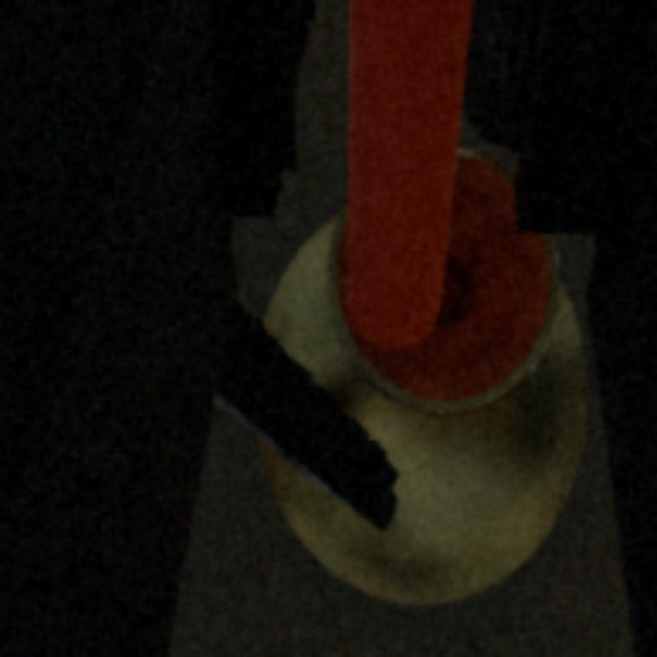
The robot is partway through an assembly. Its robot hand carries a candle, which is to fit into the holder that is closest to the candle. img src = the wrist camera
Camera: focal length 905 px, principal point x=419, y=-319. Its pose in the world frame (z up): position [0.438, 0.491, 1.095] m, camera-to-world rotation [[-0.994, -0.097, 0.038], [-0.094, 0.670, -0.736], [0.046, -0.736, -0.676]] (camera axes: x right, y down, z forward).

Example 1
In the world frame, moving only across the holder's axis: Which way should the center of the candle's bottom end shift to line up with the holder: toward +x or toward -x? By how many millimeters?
7 mm -x
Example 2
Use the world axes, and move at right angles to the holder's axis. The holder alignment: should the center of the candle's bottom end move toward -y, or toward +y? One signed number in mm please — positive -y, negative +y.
11
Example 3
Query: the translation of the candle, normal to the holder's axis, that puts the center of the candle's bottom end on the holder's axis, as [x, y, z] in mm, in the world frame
[-6.8, -10.6, 0.0]
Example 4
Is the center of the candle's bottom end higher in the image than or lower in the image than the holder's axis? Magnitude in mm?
10 mm lower
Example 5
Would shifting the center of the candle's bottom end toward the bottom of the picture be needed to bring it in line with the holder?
No
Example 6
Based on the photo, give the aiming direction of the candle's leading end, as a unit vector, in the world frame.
[-0.02, 0.19, -0.98]
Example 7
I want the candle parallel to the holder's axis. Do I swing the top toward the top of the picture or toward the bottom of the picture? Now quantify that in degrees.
11 degrees down
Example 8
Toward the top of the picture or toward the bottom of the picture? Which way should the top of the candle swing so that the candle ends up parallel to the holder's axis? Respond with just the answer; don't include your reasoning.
Down
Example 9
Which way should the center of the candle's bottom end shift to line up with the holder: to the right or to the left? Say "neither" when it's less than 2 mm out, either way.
Right
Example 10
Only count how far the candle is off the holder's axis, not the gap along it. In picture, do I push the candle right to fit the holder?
Yes
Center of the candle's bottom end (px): x=394, y=298
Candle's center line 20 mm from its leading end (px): x=399, y=209
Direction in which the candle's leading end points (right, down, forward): [-0.04, 0.85, 0.52]
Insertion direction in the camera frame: [-0.05, 0.74, 0.68]
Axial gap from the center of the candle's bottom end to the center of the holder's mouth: 24 mm
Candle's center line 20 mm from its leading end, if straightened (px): x=399, y=247
